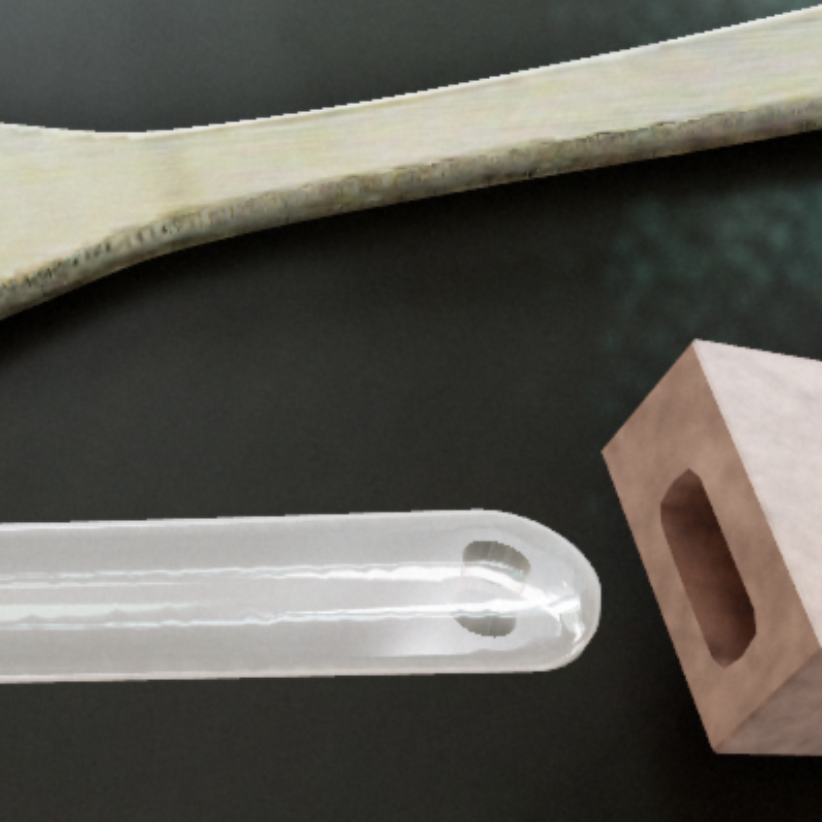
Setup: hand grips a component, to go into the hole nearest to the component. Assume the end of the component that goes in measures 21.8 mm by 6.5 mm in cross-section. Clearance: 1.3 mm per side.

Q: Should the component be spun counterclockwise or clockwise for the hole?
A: Clockwise

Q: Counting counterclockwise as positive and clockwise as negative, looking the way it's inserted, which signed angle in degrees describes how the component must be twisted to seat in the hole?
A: -17°

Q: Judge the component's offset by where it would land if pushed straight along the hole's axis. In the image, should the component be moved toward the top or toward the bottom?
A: Top

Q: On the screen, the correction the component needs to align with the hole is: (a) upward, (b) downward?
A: (a) upward

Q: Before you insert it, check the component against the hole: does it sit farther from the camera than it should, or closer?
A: Closer

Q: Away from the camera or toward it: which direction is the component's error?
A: Toward the camera.

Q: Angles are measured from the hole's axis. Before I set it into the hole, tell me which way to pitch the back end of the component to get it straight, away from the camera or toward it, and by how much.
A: Toward the camera by 6°

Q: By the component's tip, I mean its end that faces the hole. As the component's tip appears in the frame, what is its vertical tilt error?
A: Tip tilted up

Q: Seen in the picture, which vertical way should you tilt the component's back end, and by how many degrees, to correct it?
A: Up, 6°
